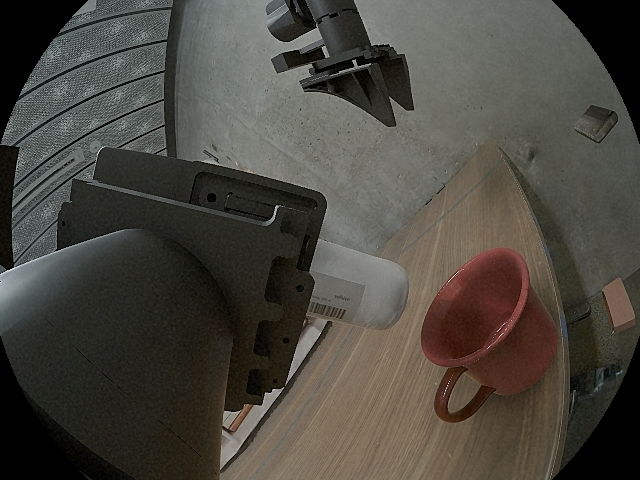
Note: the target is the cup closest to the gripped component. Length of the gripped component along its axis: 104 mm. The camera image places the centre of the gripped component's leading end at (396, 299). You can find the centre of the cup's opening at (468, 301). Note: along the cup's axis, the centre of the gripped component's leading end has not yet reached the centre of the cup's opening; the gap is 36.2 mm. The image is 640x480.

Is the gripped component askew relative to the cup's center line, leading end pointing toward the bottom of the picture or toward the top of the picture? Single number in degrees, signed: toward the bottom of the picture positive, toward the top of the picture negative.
-22
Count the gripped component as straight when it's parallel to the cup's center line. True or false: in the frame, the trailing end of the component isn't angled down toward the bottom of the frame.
False
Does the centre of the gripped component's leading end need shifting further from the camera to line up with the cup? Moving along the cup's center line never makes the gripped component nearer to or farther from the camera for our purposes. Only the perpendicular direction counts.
no
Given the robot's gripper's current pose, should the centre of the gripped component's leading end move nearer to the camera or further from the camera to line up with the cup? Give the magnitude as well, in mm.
nearer, 18.7 mm
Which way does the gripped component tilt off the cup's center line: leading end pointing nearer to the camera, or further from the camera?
further
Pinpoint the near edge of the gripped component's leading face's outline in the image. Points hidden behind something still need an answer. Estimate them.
(406, 309)
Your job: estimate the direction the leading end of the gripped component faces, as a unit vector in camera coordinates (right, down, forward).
[0.96, 0.28, 0.00]
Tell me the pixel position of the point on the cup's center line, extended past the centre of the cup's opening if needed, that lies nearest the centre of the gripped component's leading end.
(434, 269)
